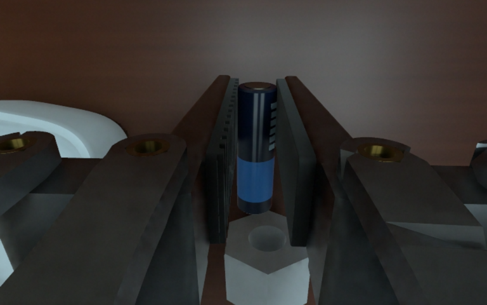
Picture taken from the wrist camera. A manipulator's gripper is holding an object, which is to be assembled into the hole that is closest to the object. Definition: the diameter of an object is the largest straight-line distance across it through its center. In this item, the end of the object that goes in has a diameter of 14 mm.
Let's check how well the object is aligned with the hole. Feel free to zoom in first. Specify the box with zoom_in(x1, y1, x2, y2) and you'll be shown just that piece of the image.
zoom_in(130, 50, 370, 290)
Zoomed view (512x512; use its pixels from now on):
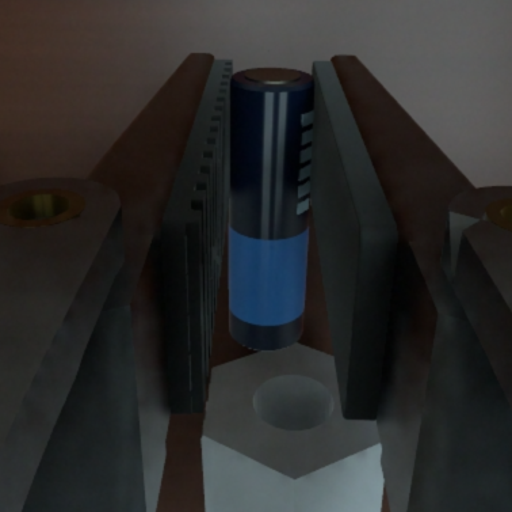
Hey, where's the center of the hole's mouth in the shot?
[293, 401]
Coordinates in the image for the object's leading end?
[265, 336]
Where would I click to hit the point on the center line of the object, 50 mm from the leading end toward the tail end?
[272, 75]
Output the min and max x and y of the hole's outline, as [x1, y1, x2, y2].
[253, 374, 333, 430]
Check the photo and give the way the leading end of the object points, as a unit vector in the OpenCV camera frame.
[-0.01, 0.90, 0.43]
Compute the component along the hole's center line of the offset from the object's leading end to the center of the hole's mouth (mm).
10.4 mm
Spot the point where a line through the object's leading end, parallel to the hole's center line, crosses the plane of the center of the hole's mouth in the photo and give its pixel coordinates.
[265, 379]
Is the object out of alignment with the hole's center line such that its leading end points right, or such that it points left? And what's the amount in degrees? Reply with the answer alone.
Left, 1°
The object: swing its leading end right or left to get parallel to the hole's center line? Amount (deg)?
Right, 1°
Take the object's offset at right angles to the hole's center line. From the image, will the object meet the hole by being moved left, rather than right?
No
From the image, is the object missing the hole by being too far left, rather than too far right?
Yes
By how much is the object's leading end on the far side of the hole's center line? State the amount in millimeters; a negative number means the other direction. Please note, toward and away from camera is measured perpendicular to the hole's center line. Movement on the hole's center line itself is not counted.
5.9
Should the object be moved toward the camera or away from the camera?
toward the camera
